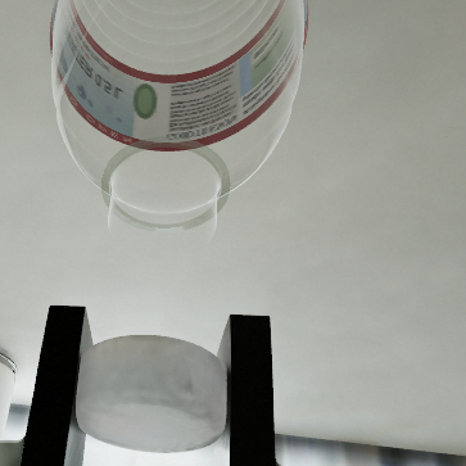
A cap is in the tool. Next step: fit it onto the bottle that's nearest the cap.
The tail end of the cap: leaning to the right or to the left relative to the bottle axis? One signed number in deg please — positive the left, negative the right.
-1

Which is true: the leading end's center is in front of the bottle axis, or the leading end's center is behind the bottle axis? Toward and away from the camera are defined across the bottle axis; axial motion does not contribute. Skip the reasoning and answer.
Behind

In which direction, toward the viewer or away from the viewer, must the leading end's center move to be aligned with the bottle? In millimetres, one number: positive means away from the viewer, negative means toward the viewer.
-5.7

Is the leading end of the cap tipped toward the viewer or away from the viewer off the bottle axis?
Away

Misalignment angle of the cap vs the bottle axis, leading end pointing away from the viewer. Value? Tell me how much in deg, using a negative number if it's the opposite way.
3
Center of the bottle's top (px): [160, 226]
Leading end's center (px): [150, 372]
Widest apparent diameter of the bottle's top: 109 px
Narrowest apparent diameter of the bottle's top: 72 px
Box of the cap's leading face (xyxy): [77, 333, 228, 403]
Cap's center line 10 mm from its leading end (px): [147, 421]
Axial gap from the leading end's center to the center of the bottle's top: 31.0 mm
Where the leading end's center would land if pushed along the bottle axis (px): [162, 244]
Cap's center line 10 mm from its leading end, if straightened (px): [146, 422]
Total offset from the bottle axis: 5.7 mm
